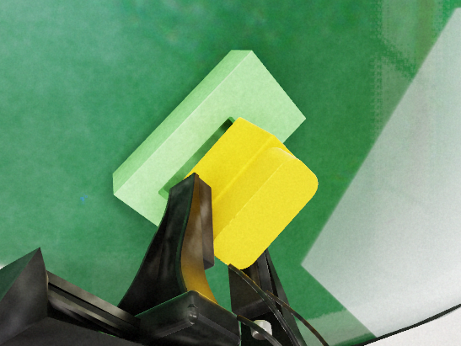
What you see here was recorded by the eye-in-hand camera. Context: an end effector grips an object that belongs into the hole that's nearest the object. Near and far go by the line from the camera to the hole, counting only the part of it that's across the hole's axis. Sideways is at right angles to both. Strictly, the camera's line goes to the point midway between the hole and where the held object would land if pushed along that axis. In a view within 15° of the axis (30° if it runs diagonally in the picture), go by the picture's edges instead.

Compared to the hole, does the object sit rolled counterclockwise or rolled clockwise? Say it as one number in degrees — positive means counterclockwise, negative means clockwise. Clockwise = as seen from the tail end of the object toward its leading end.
2

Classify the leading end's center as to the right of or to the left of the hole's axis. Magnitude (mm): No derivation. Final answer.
right, 6 mm

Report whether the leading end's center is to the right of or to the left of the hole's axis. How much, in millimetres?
right, 6 mm

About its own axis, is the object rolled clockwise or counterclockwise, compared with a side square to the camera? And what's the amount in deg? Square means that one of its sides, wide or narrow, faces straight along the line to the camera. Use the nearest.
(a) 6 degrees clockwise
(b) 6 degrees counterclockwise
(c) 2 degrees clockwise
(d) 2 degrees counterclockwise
b

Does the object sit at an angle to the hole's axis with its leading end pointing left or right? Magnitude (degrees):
right, 1 degree

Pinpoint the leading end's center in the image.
(222, 168)

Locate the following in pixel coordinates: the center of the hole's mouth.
(211, 170)

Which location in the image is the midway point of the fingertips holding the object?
(218, 210)

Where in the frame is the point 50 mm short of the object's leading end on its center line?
(262, 210)

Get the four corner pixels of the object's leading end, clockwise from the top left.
(239, 115), (269, 145), (205, 216), (171, 192)

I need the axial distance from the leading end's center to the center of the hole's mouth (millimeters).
7 mm

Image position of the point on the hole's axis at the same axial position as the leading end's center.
(215, 174)

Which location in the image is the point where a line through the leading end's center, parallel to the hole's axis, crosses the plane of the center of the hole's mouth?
(218, 164)
